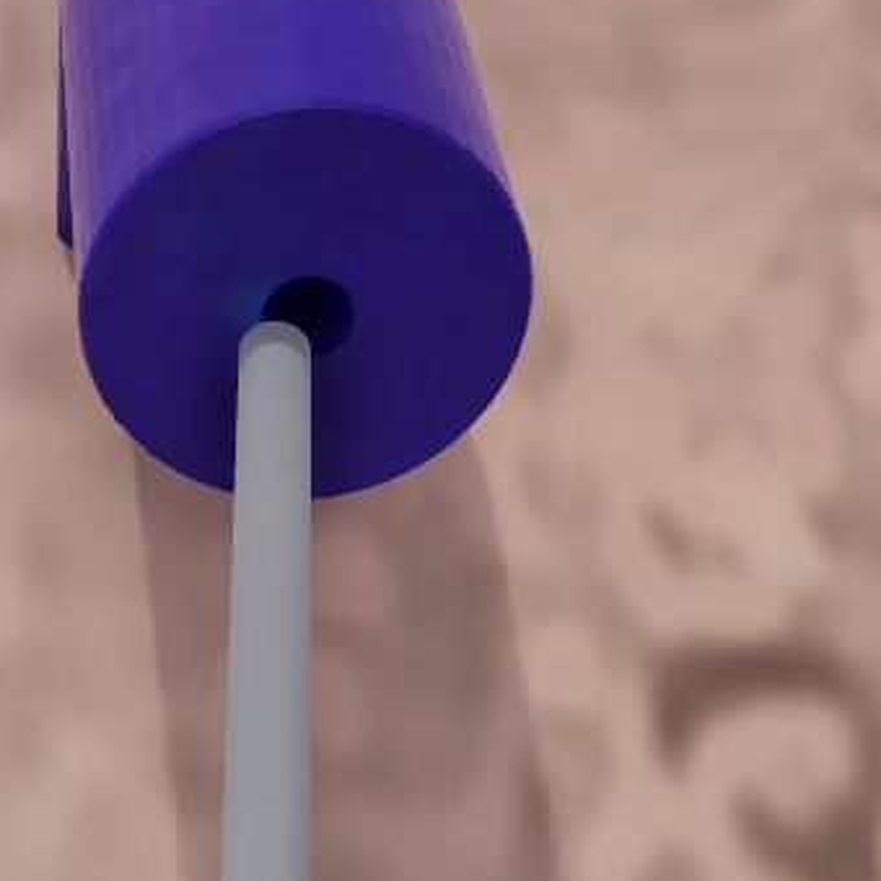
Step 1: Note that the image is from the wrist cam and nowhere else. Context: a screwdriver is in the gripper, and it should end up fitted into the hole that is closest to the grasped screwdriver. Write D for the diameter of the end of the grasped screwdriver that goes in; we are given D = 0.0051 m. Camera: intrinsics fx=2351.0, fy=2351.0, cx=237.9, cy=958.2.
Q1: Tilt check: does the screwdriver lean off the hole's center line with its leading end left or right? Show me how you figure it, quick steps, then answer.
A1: Leading end at (274, 351)
50 mm back along its center line: (266, 856)
If it were straight, that would be at (351, 844)
The difference has a component of 85.6 px left
At about 17.22 px/mm, that's 85.6 / 17.22 = 5.0 mm
Its rear end leans asin(5.0 / 50) = 6° that way, so its leading end points right
Final answer: right
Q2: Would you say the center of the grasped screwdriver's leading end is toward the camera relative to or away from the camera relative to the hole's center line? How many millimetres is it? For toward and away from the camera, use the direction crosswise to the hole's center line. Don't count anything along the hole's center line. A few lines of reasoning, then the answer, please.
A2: Leading end at (274, 351), hole at (307, 318)
Gap along the axis ≈ 3.2 mm
Pushed straight in, it lands at (271, 326)
Its miss has a component of 1.8 px away from the camera
Scale that way ≈ 11.82 px/mm
Offset = 1.8 / 11.82 = 0.2 mm
Final answer: away, 0.2 mm
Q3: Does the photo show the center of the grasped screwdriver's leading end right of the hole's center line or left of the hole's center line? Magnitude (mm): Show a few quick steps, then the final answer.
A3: Leading end at (274, 351), hole at (307, 318)
Gap along the axis ≈ 3.2 mm
Pushed straight in, it lands at (271, 326)
Its miss has a component of 37.4 px left
Scale that way ≈ 13.74 px/mm
Offset = 37.4 / 13.74 = 2.7 mm
Final answer: left, 2.7 mm
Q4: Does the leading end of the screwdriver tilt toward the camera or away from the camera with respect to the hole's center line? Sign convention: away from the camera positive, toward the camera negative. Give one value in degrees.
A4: 0
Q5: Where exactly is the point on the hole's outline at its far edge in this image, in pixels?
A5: (313, 358)
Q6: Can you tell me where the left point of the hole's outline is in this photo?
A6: (260, 326)
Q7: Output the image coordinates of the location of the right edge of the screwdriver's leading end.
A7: (310, 347)
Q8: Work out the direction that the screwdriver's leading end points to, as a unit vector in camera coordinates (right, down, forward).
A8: [0.02, -0.76, 0.65]
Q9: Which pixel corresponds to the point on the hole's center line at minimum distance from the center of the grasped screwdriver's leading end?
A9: (311, 343)
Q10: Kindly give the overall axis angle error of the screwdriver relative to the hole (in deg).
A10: 6°
